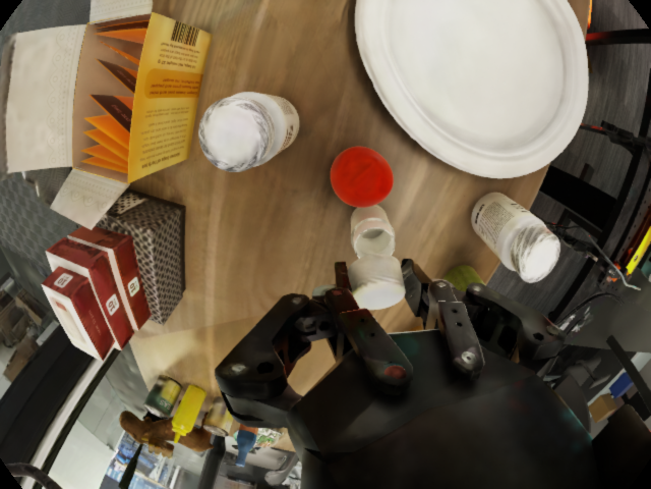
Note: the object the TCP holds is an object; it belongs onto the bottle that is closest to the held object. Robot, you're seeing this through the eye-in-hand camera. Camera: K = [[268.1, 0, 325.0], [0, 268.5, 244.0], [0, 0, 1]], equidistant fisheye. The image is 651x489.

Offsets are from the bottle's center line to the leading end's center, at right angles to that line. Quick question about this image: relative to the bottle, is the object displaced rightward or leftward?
It's displaced leftward.
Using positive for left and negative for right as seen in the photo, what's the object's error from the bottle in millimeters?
+3.2 mm
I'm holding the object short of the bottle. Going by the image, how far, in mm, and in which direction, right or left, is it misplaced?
3.2 mm, left
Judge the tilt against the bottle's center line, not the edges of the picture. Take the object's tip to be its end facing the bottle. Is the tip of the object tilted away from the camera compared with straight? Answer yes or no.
no
